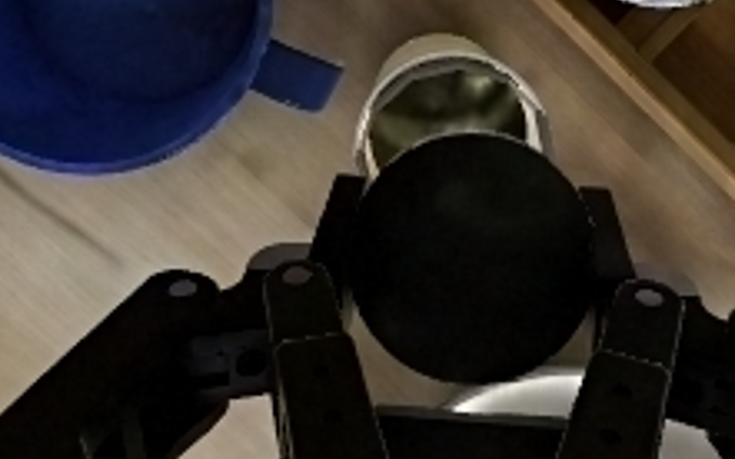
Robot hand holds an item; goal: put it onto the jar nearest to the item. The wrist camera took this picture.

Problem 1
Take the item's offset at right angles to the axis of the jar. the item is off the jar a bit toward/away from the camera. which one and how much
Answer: away, 17 mm

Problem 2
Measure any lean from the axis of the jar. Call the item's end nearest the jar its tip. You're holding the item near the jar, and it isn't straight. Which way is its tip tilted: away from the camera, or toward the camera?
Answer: away
